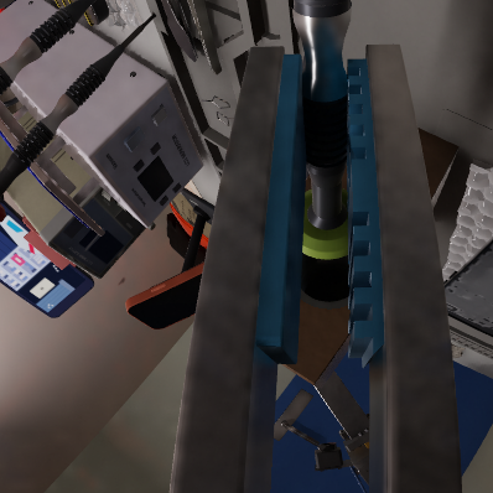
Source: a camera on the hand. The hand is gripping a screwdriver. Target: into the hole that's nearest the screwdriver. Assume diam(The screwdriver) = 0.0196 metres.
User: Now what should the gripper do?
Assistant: Tilt the screwdriver's tail end 11° nearer to the camera, pivoting on its leading end. Shift the screwdriver 3.6 mm nearer to the camera. Then guide it straight in.
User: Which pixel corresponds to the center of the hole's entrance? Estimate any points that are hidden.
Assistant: [329, 267]
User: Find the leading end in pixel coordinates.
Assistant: [327, 227]
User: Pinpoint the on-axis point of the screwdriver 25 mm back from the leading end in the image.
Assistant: [326, 157]
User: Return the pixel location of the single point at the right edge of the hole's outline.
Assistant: [365, 265]
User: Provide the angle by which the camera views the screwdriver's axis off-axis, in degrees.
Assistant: 34°
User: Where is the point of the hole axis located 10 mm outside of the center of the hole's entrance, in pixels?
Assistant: [328, 257]
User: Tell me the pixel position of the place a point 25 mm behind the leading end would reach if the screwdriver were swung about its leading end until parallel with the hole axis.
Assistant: [324, 177]
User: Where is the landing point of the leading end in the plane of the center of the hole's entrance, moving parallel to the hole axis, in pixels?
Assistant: [329, 256]
